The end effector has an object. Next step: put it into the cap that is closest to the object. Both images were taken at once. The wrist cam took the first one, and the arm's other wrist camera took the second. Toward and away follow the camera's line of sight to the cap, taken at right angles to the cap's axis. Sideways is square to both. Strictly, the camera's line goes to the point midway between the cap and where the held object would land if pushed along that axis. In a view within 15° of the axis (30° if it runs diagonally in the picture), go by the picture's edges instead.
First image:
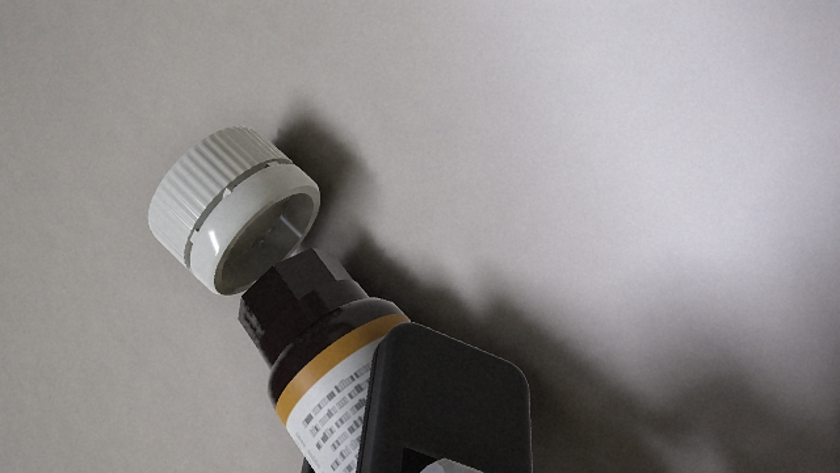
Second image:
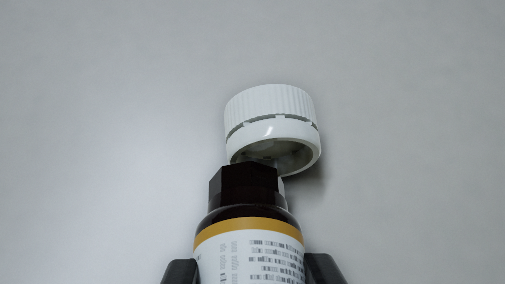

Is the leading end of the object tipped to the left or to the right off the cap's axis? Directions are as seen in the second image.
right
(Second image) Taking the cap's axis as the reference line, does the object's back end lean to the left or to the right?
left
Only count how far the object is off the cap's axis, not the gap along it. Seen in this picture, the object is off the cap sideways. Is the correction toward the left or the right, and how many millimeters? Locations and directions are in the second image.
Toward the right, 7 mm
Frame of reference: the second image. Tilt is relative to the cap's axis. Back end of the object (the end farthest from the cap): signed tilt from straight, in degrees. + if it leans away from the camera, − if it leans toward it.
-10°
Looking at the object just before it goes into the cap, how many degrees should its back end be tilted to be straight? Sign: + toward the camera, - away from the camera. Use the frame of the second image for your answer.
-10°
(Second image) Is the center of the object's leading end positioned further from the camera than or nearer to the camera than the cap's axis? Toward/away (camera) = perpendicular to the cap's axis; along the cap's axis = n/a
further
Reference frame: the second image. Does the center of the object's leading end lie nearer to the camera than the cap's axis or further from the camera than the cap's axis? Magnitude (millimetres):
further, 2 mm
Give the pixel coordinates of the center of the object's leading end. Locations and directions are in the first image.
[285, 285]
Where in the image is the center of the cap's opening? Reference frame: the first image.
[269, 241]
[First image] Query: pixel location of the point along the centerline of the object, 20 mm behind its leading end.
[358, 385]
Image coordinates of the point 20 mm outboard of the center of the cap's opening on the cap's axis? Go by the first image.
[362, 328]
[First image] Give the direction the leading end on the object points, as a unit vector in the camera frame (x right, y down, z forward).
[-0.59, -0.72, 0.36]
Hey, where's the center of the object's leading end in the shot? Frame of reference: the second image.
[246, 183]
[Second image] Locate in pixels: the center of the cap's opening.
[274, 159]
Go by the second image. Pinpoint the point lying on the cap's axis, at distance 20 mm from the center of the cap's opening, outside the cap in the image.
[285, 239]
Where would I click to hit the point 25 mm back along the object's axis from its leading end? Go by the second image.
[250, 282]
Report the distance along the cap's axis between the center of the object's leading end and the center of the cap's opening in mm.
4 mm
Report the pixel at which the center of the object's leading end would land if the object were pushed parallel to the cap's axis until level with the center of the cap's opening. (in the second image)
[245, 166]
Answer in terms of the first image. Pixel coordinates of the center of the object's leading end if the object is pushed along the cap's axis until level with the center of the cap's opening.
[266, 267]
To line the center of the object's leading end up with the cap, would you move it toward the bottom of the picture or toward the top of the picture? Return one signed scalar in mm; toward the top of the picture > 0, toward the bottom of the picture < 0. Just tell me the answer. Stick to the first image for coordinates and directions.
3
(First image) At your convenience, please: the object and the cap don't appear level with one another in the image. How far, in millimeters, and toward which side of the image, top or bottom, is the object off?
Toward the bottom, 3 mm
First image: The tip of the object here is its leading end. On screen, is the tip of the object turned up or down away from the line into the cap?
up
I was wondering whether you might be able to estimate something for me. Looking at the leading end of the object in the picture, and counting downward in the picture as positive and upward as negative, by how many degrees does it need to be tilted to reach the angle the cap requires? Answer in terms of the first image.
+10°
